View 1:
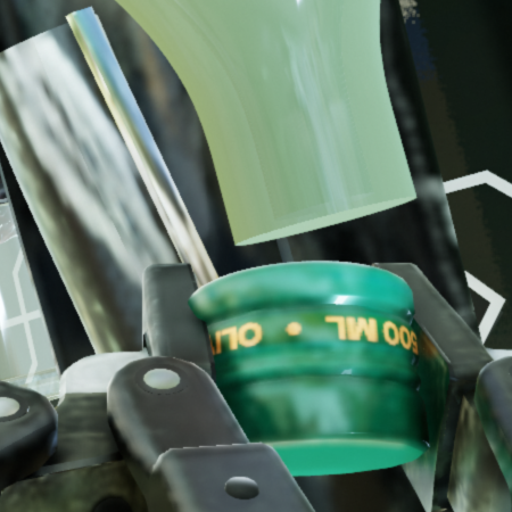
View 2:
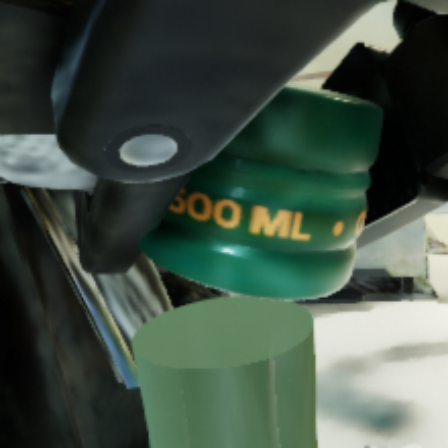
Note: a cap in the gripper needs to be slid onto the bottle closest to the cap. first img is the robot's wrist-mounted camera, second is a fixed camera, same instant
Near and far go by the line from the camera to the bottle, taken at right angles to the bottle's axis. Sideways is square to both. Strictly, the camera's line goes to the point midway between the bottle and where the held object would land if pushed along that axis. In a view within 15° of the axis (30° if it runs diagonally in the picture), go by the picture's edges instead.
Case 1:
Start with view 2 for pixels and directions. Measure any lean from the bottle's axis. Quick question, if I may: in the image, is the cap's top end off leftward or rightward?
It is off 18° rightward.
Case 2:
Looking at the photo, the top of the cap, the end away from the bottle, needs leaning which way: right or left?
left
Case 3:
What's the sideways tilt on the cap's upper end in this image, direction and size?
Right, 18°
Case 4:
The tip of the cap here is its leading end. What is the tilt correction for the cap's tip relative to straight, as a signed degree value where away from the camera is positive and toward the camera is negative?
-9°
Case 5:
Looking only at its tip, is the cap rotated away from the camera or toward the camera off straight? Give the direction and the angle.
Away from the camera, 9°
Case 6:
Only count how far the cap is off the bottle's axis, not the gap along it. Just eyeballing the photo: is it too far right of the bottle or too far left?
It's too far right.
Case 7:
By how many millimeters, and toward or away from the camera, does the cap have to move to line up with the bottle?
5 mm toward the camera.
